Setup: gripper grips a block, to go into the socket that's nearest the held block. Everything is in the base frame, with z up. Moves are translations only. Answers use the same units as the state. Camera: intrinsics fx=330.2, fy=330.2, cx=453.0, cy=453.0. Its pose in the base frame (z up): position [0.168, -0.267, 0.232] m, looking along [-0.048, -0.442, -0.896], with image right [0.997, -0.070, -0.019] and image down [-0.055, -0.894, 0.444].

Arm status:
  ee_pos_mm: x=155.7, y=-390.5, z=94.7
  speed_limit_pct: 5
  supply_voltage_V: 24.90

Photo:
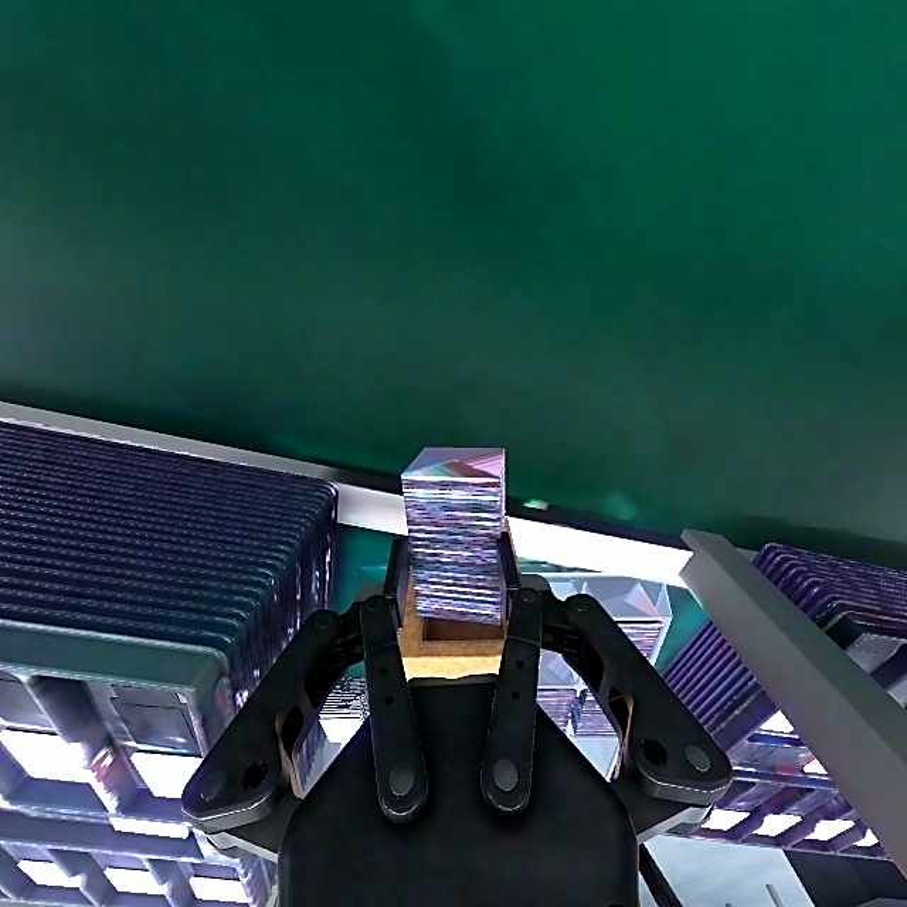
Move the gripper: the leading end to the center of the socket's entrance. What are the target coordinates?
x=155.5, y=-397.5, z=99.3
